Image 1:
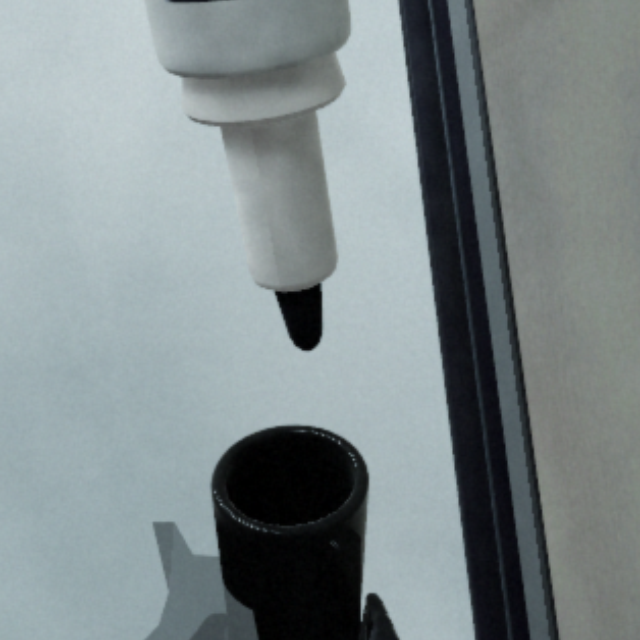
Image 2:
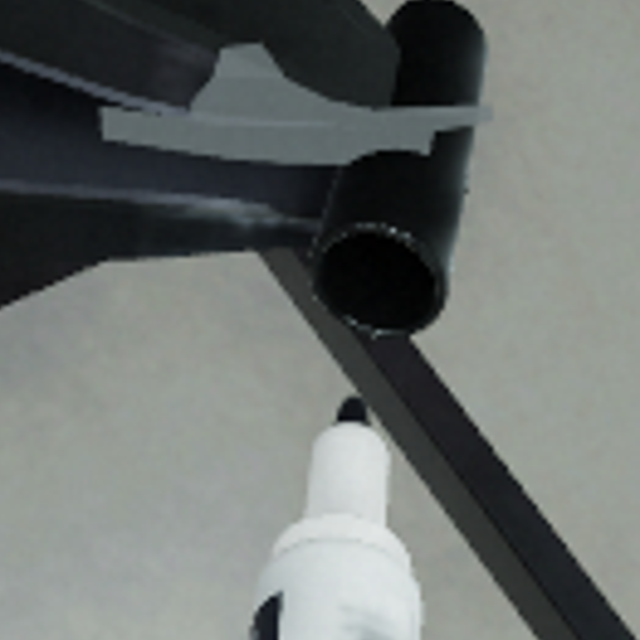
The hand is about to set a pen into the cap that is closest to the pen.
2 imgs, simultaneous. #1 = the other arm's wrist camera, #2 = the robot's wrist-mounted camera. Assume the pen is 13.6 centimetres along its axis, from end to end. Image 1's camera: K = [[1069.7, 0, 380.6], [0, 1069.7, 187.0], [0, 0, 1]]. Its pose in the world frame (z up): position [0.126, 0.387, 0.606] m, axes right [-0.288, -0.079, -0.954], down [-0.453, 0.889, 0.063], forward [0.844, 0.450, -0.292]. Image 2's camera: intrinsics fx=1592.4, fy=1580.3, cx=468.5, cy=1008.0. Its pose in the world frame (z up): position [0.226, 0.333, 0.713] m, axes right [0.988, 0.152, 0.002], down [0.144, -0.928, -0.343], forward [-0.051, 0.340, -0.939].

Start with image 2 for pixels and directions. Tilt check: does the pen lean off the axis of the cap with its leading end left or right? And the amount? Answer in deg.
Left, 6°
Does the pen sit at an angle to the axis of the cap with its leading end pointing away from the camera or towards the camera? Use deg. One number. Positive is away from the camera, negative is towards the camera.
8
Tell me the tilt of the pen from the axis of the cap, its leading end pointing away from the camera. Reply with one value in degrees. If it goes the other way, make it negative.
8
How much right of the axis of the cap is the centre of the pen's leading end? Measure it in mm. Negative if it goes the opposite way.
1
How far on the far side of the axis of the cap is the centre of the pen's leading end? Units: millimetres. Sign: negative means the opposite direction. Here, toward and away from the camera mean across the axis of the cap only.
2
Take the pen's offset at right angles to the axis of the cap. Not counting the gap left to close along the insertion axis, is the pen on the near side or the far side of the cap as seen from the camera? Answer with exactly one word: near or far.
far
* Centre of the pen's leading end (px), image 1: (308, 349)
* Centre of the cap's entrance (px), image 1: (290, 475)
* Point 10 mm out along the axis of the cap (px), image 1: (288, 387)
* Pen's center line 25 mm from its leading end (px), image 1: (259, 67)
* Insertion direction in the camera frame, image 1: [-0.02, 0.88, 0.47]
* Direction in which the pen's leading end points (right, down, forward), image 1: [0.12, 0.92, 0.38]
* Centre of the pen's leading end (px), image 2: (354, 399)
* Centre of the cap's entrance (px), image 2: (377, 284)
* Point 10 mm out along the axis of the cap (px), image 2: (359, 357)
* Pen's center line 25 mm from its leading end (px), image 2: (340, 584)
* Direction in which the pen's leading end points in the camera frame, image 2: [0.02, -0.87, 0.50]
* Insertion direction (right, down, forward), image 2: [0.15, -0.91, 0.39]
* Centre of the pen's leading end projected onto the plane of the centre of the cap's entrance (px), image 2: (378, 299)
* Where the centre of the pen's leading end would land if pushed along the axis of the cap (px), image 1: (310, 470)
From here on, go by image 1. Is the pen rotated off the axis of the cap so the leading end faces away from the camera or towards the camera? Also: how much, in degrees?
Towards, 6°
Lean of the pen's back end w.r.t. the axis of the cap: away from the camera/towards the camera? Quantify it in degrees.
Away, 6°
